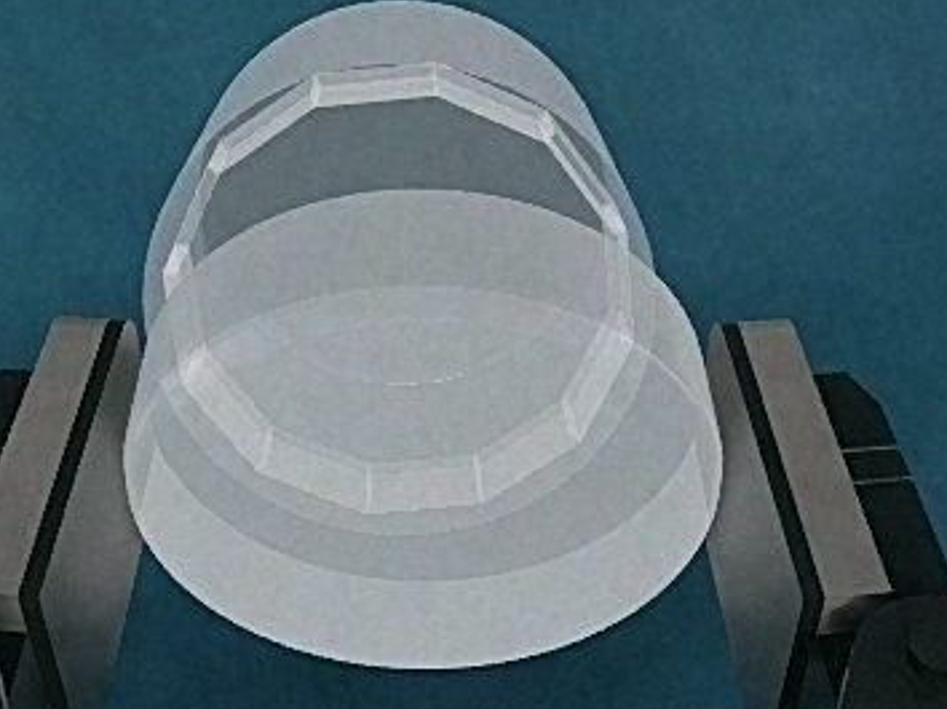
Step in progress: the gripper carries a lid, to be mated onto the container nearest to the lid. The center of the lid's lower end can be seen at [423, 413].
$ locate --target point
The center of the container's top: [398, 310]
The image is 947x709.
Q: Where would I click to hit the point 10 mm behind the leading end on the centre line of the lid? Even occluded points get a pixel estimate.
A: [423, 491]
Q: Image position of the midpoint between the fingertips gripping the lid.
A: [423, 423]
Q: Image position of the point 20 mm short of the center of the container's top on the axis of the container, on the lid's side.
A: [396, 399]
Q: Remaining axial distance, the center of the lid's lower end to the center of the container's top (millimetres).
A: 9 mm
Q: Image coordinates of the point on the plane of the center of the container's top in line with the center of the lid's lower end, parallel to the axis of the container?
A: [422, 373]
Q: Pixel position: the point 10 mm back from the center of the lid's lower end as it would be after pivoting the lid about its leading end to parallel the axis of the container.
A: [424, 463]
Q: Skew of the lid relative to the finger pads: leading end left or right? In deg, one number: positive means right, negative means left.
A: 0
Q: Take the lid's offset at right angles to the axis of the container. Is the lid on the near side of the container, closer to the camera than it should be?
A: No
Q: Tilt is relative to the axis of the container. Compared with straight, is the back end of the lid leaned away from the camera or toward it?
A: Away from the camera
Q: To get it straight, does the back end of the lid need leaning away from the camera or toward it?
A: Toward the camera
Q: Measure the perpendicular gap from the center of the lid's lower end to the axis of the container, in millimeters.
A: 7 mm
